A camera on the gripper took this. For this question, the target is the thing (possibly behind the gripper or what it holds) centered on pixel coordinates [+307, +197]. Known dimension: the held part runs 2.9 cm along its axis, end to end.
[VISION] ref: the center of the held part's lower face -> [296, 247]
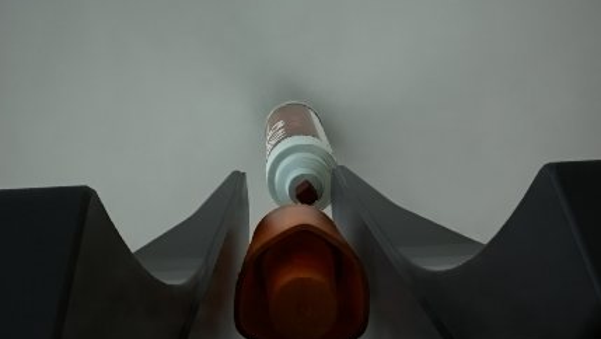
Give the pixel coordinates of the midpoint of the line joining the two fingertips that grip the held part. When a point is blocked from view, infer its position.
[285, 183]

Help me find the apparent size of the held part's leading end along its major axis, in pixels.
91 px

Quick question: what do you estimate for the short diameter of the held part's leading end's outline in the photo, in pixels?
87 px

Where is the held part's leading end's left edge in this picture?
[250, 247]

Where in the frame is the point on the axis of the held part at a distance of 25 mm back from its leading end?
[302, 299]

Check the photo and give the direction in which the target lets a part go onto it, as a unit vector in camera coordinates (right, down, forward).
[-0.04, -0.18, 0.98]

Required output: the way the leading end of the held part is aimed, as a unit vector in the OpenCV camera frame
[-0.04, -0.18, 0.98]

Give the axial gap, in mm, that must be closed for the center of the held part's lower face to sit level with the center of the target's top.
Can't tell exactly when looking along the axis: roughly 22 to 39 mm. A side view would settle it.

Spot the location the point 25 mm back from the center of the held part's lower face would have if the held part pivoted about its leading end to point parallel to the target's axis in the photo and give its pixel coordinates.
[301, 299]

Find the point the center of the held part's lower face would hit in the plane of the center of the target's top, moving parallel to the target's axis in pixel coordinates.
[292, 207]

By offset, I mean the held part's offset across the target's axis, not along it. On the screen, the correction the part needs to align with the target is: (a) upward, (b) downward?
(a) upward

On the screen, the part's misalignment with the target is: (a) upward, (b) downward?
(b) downward

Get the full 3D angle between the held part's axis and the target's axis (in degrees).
0°
